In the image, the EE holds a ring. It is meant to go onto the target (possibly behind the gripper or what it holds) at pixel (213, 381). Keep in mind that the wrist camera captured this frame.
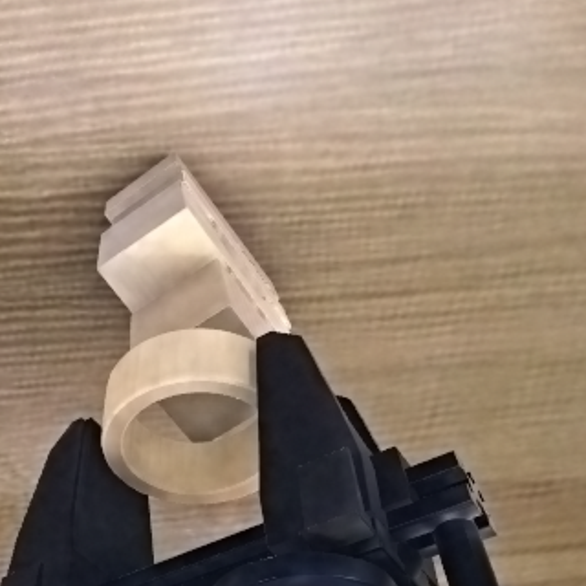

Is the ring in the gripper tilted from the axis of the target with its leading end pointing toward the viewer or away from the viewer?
toward

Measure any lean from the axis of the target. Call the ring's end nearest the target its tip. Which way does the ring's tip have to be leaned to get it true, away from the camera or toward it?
Away

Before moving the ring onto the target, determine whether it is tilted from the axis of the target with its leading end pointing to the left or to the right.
right

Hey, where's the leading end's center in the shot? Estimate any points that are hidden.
(197, 396)

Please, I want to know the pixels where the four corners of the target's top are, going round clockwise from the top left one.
(127, 370), (230, 302), (297, 391), (197, 452)

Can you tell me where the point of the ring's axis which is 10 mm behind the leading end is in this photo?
(198, 430)

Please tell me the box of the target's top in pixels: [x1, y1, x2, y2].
[127, 302, 297, 452]

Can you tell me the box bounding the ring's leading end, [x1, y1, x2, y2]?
[106, 327, 287, 454]

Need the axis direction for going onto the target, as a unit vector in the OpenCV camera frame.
[-0.03, -0.38, 0.92]

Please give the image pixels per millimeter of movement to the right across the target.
4.2

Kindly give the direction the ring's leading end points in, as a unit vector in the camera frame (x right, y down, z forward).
[0.02, -0.61, 0.79]

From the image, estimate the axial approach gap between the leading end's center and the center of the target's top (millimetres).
7 mm

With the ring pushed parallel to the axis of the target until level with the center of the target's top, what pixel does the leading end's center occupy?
(194, 380)
